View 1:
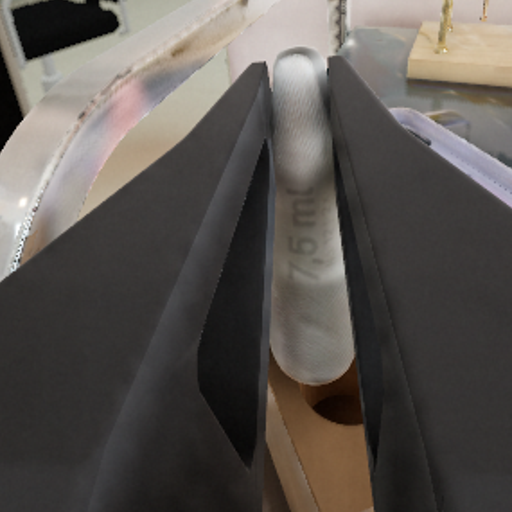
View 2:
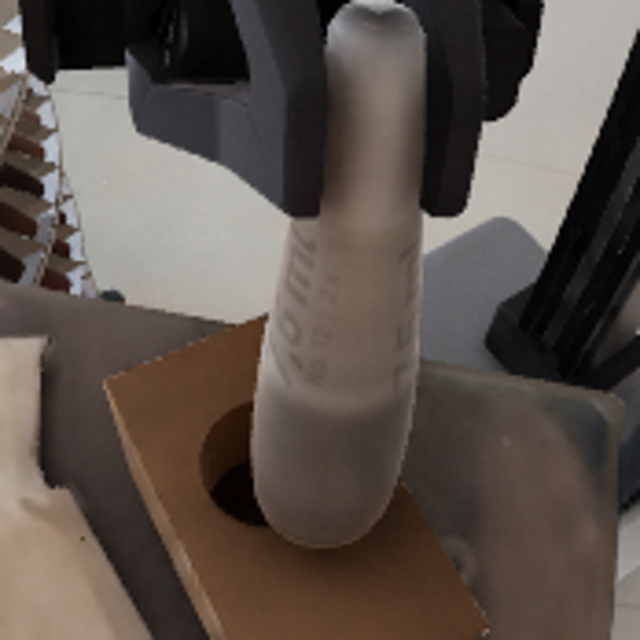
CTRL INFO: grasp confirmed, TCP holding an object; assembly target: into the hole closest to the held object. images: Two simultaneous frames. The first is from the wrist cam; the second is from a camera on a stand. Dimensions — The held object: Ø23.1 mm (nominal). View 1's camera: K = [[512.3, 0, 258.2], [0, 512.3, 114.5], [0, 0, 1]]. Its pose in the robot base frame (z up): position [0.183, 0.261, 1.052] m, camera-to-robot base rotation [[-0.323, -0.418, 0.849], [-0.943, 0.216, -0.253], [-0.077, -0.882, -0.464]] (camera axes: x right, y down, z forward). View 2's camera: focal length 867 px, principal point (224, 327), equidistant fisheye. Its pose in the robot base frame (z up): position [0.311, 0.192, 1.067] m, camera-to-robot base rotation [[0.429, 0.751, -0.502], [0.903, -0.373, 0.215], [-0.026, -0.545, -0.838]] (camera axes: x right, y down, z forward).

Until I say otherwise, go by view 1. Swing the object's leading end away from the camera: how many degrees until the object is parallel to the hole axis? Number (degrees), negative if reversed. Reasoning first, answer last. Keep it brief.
If it were straight, the object would be seen about 38° from end-on
It's seen about 31° from end-on
Its rear end leans 38 - 31 = 7° closer to the camera, so its leading end points farther from the camera
Answer: -7

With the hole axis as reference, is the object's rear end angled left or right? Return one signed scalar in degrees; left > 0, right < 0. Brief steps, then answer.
Leading end at (314, 348)
50 mm back along its center line: (305, 214)
If it were straight, that would be at (307, 196)
The difference has a component of 1.7 px left
At about 4.66 px/mm, that's 1.7 / 4.66 = 0.4 mm
Its rear end leans asin(0.4 / 50) = 0° that way
Answer: 0

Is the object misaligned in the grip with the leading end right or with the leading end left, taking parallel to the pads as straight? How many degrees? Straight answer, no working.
Left, 1°

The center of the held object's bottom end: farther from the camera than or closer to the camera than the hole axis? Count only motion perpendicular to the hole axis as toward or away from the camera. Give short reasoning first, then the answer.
View 1: leading end at (314, 348), hole at (346, 377)
View 2: leading end at (320, 495), hole at (270, 461)
Let g be the gap along the axis, d the offset away from view 1's camera, and s the offset to the right in view 1
s ≈ -8.1 mm
In view 1 it looks 6.1 mm out along the axis: 0.58 g + 0.82 d + 0.04 s = 6.1
In view 2 it looks -5.2 mm out along the axis: 0.41 g - 0.91 d - 0.07 s = -5.2
Solving: g = 1.3 mm, d = 6.9 mm
Answer: Farther

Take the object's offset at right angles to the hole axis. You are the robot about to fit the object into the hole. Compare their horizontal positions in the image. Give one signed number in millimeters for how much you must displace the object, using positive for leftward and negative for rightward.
-8.1 mm
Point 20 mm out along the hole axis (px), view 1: (346, 322)
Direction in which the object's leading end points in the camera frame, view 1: [0.10, 0.82, 0.56]
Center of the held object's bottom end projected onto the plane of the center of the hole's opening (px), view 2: (320, 497)
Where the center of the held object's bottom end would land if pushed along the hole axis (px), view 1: (314, 352)

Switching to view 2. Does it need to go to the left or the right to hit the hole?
left

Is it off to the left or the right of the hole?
right
